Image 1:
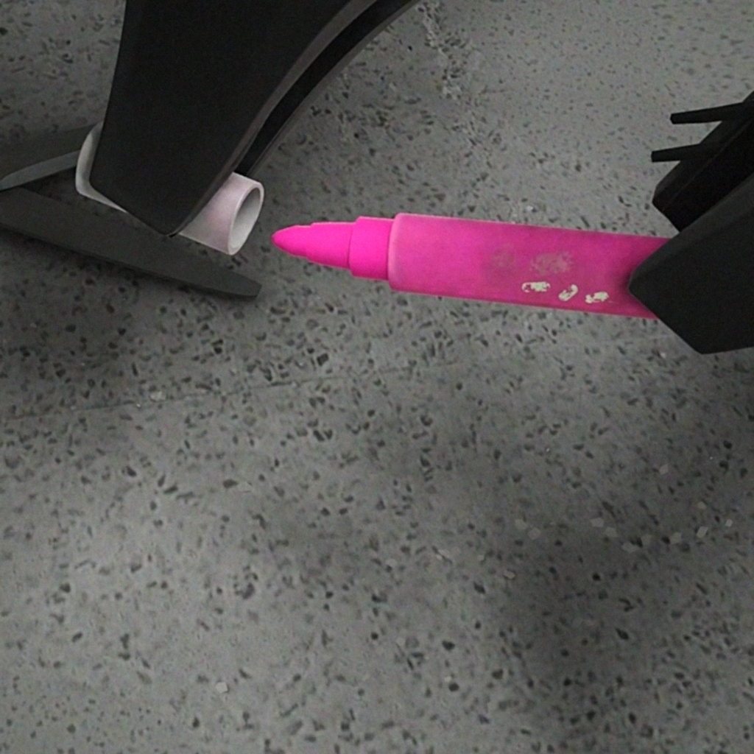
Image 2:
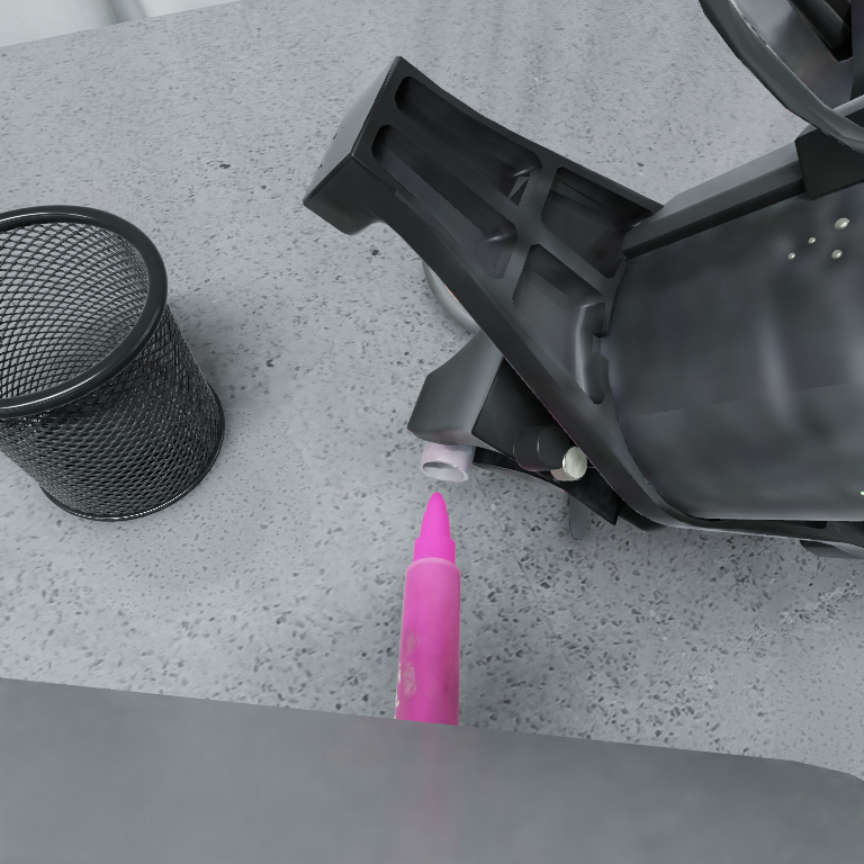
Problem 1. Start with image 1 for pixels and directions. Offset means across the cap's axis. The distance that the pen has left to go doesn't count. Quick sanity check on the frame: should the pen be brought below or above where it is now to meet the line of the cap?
Above

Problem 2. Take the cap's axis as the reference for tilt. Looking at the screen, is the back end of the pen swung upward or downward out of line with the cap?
upward

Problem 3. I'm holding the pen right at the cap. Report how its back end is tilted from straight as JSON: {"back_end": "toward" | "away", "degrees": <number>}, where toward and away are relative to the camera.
{"back_end": "toward", "degrees": 2}

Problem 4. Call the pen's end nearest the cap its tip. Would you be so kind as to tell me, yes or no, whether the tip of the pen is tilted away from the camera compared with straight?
Yes

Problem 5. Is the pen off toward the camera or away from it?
away
